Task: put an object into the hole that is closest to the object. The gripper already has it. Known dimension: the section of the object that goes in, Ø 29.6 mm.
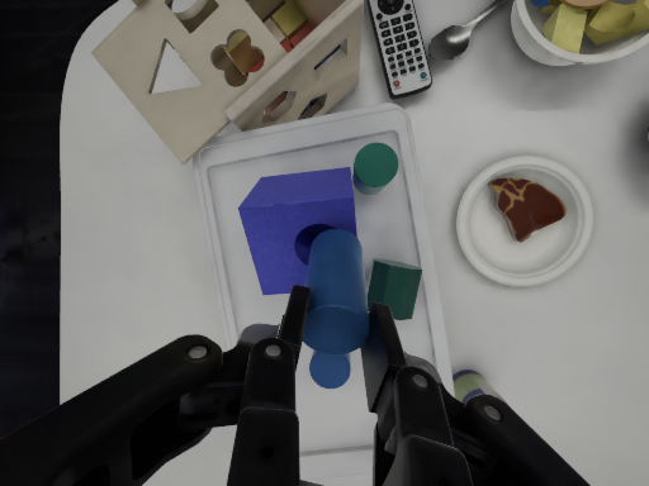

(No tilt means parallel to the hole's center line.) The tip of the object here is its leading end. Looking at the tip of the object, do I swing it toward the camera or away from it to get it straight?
Away

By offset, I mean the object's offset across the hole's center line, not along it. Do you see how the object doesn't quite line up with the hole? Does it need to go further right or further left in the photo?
It needs to go further left.
